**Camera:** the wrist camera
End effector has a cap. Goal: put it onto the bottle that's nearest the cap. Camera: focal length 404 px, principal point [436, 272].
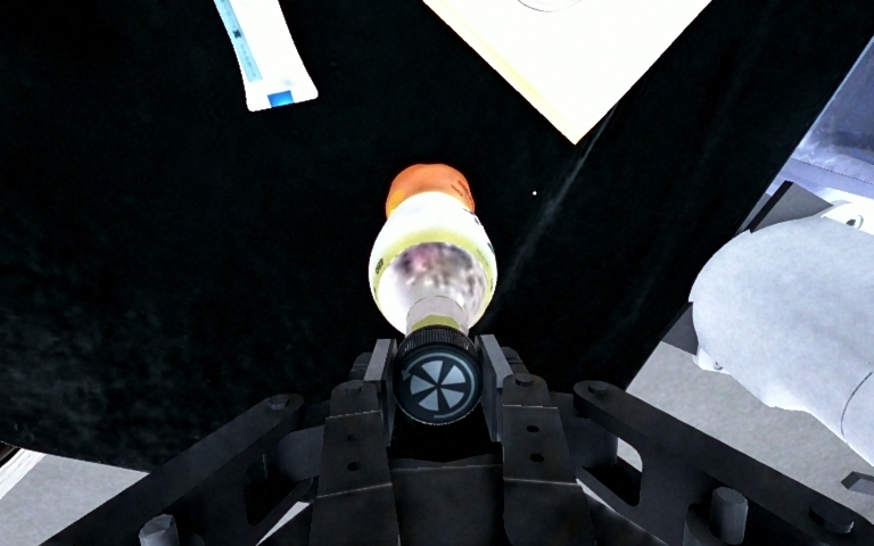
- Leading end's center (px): [436, 363]
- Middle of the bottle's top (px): [436, 338]
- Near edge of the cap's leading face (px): [434, 324]
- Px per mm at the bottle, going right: 2.5
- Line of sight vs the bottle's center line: 35.2°
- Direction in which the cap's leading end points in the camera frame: [-0.02, -0.25, 0.97]
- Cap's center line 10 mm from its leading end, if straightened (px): [437, 381]
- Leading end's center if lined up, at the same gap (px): [437, 356]
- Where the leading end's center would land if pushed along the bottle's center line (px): [436, 345]

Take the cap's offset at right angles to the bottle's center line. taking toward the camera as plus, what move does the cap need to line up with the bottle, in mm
+3 mm

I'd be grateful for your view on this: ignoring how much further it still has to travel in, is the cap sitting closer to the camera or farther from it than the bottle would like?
farther

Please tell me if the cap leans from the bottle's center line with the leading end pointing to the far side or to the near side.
Far side

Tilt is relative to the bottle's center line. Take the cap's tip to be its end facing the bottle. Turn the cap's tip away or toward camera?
toward
